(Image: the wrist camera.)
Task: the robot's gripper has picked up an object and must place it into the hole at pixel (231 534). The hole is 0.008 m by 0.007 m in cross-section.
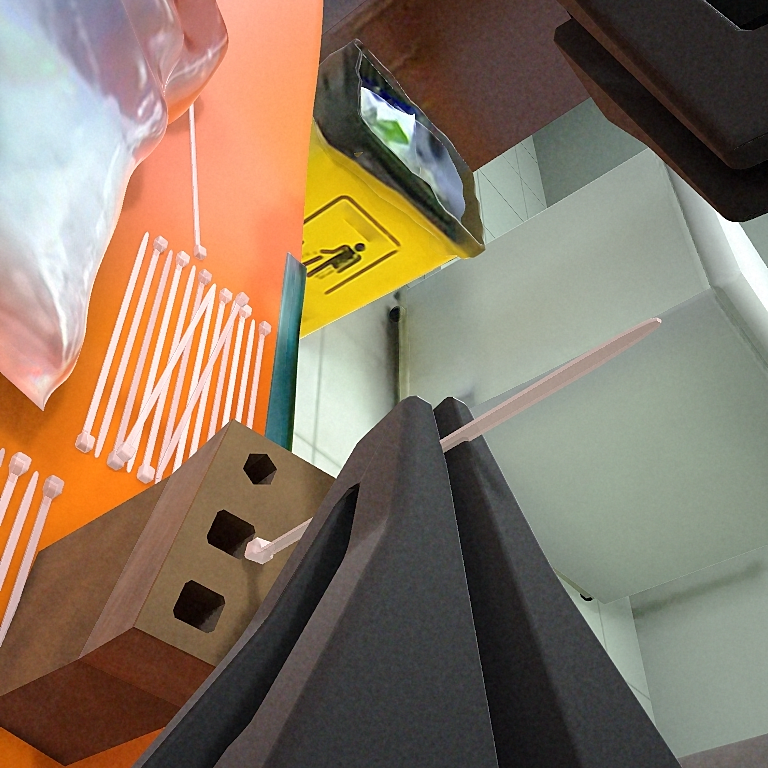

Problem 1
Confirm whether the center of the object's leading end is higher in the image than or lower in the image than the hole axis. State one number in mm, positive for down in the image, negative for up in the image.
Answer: +3.2
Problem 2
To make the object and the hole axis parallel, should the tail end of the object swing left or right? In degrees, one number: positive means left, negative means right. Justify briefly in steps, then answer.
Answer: Leading end at [255, 553]
50 mm back along its center line: [398, 467]
If it were straight, that would be at [401, 467]
The difference has a component of 3.0 px left
At about 6.38 px/mm, that's 3.0 / 6.38 = 0.5 mm
Its tail end leans asin(0.5 / 50) = 1° that way, so its leading end points right
Answer: -1
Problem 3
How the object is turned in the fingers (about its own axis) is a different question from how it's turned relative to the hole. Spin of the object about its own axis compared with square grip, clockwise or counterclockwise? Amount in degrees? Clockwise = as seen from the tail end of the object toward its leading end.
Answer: 5° counterclockwise
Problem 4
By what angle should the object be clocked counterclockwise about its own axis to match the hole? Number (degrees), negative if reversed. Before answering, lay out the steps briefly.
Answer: Across its leading end, its midline runs from [244, 550] to [265, 557]
Matched to the hole, that would run from [245, 548] to [264, 558]
So it's rolled about 8° counterclockwise
Answer: -8
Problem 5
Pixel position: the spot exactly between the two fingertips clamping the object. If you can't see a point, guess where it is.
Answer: [412, 421]
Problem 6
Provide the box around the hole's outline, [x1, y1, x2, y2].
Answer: [204, 507, 257, 561]
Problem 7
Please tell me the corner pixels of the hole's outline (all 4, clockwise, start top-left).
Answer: [219, 507], [257, 527], [243, 561], [204, 541]
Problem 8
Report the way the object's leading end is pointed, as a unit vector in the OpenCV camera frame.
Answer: [-0.50, 0.38, 0.78]
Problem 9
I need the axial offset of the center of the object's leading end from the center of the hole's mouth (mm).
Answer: 1.0
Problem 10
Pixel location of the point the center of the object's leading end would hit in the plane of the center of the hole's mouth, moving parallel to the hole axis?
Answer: [252, 555]
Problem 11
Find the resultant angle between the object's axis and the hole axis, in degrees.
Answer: 1
